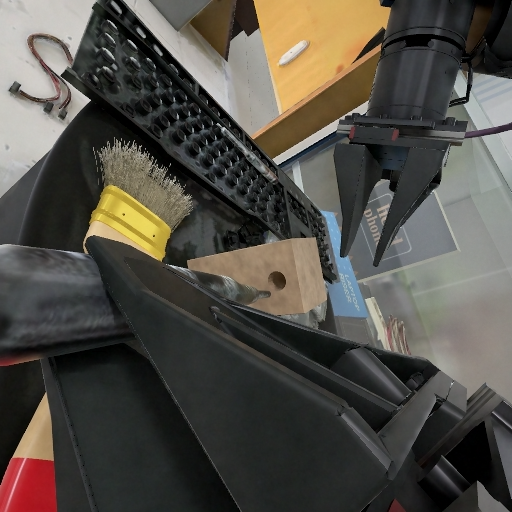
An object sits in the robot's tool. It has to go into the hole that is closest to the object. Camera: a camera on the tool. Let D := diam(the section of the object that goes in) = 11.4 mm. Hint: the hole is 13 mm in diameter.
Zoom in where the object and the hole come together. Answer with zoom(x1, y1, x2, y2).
zoom(230, 240, 330, 340)
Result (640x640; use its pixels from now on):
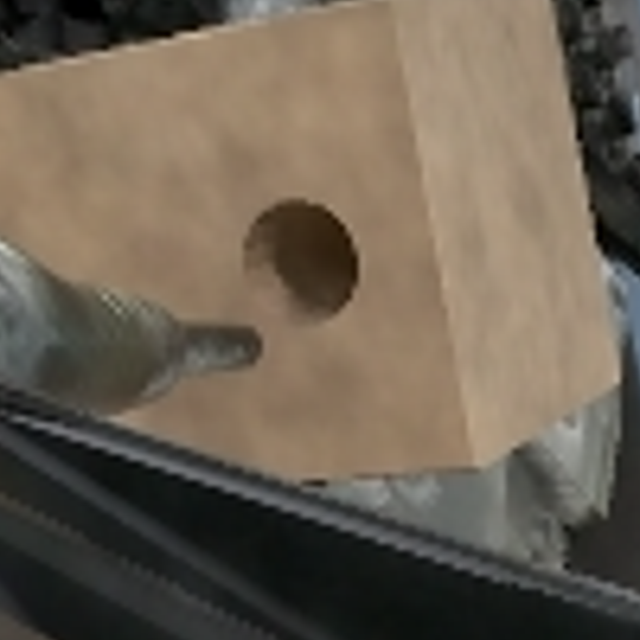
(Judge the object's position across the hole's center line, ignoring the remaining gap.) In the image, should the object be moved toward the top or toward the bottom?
Top
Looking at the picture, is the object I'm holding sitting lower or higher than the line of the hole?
lower
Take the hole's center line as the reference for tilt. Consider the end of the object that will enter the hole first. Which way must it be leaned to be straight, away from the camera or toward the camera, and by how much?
Toward the camera, 7°
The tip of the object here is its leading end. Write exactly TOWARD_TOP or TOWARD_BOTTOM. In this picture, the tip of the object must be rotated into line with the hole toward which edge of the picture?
TOWARD_TOP
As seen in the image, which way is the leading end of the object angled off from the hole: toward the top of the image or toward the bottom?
bottom
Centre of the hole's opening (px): [299, 263]
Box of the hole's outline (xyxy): [242, 200, 358, 326]
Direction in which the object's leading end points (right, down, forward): [0.41, 0.09, 0.91]
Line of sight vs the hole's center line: 27°
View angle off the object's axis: 22°
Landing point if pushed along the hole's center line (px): [306, 322]
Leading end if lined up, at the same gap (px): [233, 284]
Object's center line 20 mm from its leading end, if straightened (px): [135, 386]
